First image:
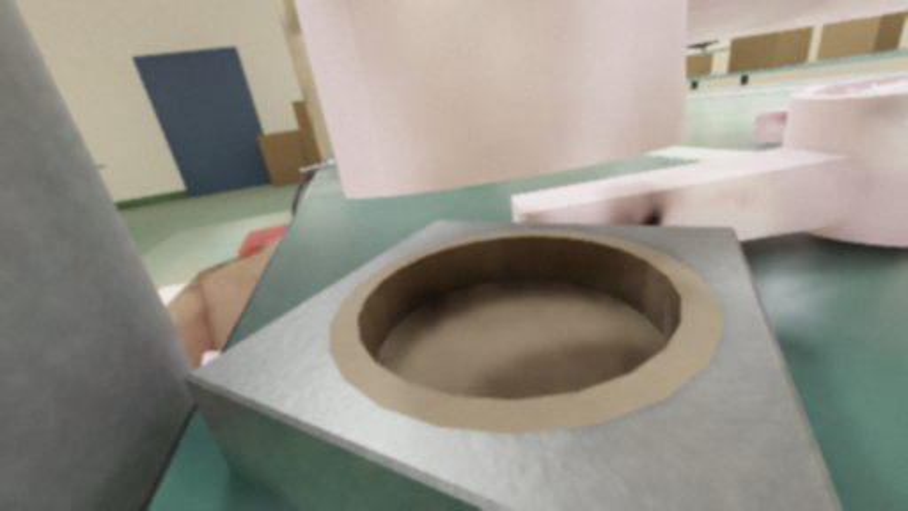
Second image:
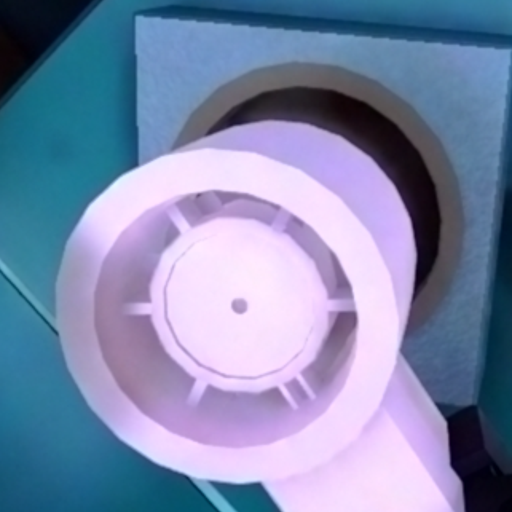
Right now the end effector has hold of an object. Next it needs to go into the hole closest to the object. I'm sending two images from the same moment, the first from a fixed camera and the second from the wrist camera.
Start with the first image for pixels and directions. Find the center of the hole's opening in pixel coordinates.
x=507, y=288
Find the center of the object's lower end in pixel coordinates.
x=502, y=166
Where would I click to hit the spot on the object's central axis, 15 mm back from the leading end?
x=491, y=83
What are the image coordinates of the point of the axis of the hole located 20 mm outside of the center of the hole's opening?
x=499, y=199
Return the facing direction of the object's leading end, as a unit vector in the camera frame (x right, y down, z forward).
[0.17, 0.95, 0.26]
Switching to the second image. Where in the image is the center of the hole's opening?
x=309, y=220
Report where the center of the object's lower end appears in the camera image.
x=280, y=257
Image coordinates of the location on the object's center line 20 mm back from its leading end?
x=260, y=281
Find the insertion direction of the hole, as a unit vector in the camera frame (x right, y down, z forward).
[0.20, -0.33, 0.92]
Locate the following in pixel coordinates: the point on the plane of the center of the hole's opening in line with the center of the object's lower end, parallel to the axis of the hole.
x=311, y=224
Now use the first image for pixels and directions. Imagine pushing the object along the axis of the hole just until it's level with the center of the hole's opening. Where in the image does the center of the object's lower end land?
x=513, y=287
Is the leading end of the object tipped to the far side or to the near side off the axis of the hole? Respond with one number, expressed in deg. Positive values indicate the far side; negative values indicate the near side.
-6
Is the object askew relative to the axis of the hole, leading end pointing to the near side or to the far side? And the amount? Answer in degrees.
Near side, 6°
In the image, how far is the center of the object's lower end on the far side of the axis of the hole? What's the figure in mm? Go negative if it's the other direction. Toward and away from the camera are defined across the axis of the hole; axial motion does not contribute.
0.3
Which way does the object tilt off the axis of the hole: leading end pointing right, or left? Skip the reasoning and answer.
Right
